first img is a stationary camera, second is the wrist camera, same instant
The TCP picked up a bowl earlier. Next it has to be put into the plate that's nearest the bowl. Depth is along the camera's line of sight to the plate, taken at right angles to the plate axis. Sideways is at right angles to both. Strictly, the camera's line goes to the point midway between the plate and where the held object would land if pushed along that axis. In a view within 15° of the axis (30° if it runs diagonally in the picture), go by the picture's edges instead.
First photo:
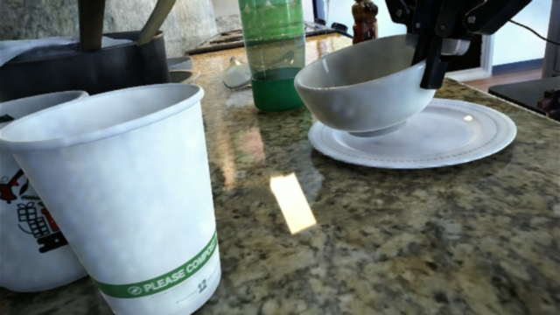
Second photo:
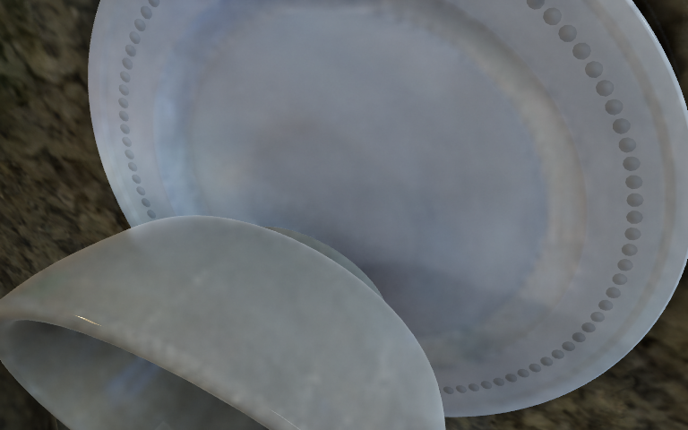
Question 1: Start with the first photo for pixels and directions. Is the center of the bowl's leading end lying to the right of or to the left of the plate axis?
left
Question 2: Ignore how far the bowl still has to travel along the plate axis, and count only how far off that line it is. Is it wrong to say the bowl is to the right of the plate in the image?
Yes
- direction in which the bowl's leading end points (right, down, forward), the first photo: [0.30, 0.85, 0.44]
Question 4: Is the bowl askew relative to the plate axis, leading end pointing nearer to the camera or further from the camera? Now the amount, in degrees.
further, 6°
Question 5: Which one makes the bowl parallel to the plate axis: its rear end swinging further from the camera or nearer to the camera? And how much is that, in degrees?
further, 6°
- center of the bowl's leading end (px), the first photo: [377, 122]
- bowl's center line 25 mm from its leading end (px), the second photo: [268, 353]
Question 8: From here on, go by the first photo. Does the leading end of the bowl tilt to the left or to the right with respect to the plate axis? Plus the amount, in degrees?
right, 8°
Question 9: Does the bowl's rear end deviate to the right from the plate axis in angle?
no
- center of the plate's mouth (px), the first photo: [407, 125]
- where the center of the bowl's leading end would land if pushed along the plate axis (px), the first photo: [377, 132]
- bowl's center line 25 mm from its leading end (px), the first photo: [372, 98]
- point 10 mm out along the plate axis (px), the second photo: [342, 226]
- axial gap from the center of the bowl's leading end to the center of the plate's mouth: 11 mm
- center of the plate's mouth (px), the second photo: [354, 208]
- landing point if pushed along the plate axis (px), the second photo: [318, 271]
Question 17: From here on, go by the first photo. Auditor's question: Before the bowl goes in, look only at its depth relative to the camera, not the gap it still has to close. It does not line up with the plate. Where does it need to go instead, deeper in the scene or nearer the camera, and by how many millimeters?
Deeper in the scene, 17 mm
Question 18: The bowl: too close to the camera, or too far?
Too close
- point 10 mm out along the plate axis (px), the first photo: [407, 116]
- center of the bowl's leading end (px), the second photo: [305, 292]
